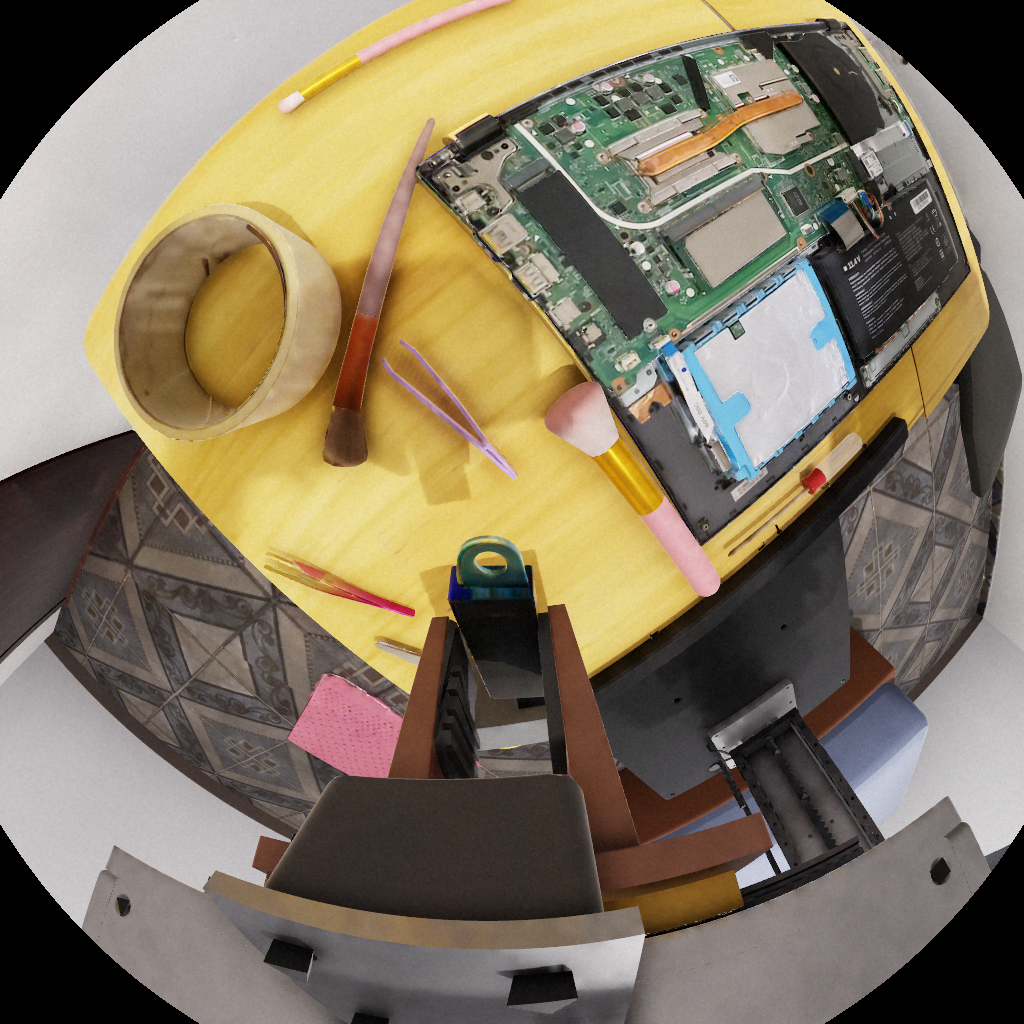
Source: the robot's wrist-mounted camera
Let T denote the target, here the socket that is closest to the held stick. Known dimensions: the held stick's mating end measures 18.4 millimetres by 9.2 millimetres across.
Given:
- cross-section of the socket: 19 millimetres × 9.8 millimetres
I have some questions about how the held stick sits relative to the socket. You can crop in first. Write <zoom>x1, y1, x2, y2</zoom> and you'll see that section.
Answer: <zoom>370, 490, 660, 780</zoom>
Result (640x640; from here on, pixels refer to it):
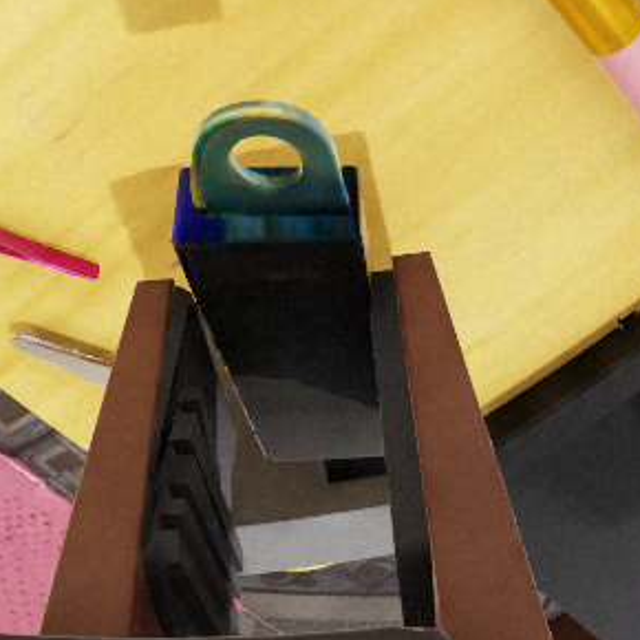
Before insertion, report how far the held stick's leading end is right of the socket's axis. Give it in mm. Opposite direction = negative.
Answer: -6
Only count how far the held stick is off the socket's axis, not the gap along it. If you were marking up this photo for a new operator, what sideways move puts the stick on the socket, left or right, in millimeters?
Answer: Right, 6 mm
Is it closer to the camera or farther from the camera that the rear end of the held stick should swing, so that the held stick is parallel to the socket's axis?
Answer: closer
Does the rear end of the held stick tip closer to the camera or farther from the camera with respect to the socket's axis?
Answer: farther
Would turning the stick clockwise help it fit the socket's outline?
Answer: No.
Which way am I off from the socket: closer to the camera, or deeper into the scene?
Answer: Closer to the camera.
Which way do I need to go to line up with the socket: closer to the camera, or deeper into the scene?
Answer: Deeper into the scene.
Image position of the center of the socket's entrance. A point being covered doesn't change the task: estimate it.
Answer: [371, 450]
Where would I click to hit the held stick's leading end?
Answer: [329, 432]
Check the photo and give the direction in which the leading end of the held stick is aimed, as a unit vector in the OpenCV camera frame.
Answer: [0.11, 0.75, 0.65]
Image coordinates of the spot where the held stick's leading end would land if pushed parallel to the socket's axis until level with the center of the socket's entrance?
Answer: [346, 493]
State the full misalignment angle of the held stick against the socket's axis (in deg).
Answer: 3
